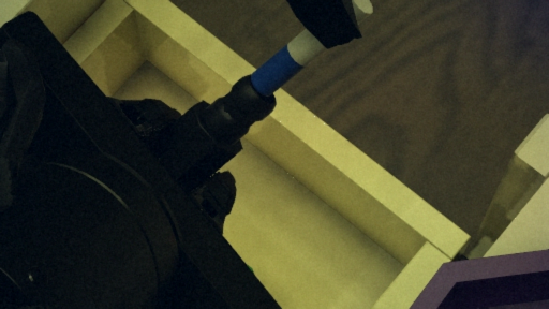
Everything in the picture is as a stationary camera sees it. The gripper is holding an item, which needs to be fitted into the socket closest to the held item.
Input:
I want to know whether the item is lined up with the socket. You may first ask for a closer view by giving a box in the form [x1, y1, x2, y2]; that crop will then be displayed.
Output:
[220, 20, 330, 130]
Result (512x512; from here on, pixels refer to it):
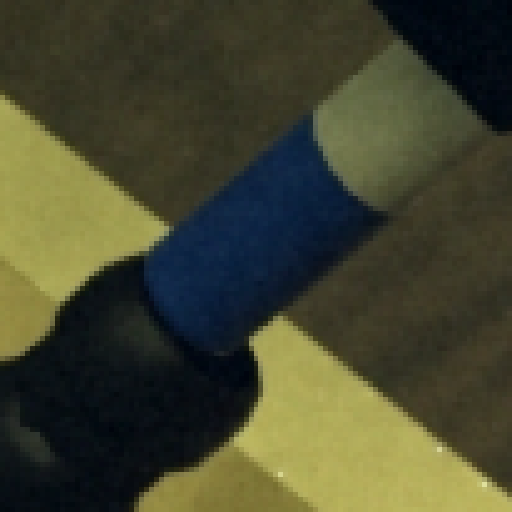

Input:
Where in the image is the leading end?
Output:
(187, 304)

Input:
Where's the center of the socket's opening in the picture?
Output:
(198, 327)

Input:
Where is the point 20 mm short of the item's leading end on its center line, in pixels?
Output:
(396, 130)

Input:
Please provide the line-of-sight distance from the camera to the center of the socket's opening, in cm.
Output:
42.1 cm

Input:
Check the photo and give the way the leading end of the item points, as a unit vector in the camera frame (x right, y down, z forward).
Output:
[-0.67, 0.52, 0.52]

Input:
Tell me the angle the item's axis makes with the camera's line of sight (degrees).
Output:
59.7°

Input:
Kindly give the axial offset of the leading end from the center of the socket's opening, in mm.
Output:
1.1 mm

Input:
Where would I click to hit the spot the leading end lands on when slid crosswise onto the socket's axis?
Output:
(210, 316)

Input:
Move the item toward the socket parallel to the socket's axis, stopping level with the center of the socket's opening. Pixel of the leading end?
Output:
(174, 315)

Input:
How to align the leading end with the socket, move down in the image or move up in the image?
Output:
Down

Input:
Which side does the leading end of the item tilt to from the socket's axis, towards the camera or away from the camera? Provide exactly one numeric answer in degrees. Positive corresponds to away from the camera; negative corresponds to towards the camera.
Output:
10.1

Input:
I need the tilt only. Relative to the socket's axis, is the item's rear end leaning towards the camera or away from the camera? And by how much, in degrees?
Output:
Towards, 10.1°

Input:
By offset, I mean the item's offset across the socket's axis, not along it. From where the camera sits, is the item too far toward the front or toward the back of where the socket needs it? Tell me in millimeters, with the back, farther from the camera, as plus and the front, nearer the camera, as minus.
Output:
-1.9 mm

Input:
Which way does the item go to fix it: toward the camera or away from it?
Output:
Away from the camera, 1.9 mm.

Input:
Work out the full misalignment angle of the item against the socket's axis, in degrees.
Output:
10.2°
